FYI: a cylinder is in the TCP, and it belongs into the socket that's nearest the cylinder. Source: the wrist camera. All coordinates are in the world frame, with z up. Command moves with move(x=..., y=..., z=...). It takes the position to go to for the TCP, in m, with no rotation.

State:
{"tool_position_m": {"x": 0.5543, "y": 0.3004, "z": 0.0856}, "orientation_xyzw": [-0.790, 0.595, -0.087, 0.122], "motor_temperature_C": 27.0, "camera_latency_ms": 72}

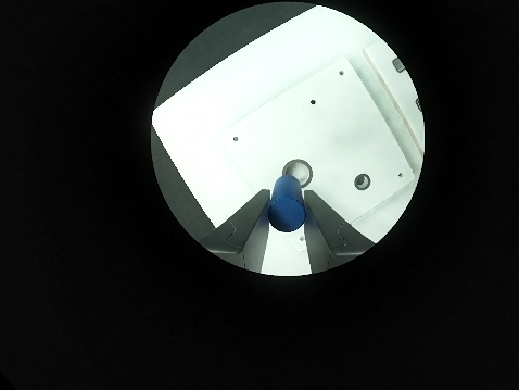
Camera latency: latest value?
72 ms
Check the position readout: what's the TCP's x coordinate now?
0.5543
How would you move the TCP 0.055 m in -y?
move(x=0.5543, y=0.2454, z=0.0856)
